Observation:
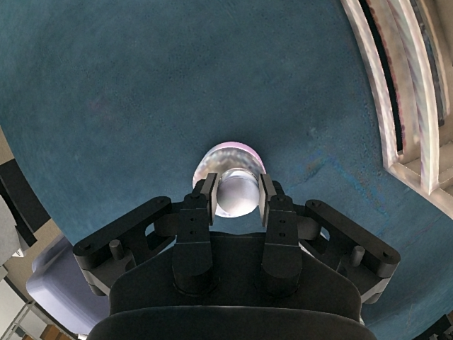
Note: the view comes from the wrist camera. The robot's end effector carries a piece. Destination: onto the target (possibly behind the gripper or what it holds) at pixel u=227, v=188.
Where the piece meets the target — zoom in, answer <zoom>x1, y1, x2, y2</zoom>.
<zoom>170, 110, 310, 250</zoom>
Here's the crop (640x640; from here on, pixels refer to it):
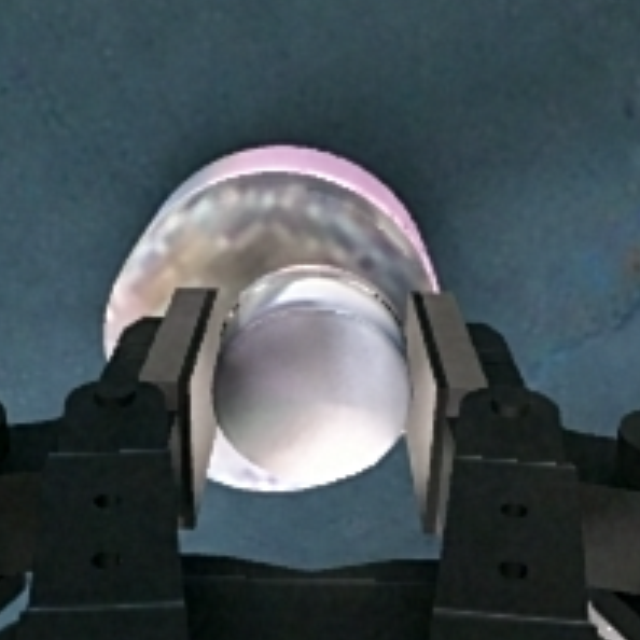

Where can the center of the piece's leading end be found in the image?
[313, 346]

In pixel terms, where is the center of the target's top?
[264, 358]

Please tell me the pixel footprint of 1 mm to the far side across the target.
5.1

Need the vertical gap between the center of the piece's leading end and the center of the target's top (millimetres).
7.8

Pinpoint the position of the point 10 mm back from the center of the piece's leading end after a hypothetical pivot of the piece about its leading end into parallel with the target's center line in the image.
[312, 373]

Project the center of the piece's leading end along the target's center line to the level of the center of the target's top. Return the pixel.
[313, 326]

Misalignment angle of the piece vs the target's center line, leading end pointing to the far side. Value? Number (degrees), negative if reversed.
0

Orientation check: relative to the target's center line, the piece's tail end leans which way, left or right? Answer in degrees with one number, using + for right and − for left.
0

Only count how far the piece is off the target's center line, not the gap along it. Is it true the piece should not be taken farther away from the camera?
No

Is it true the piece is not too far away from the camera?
Yes
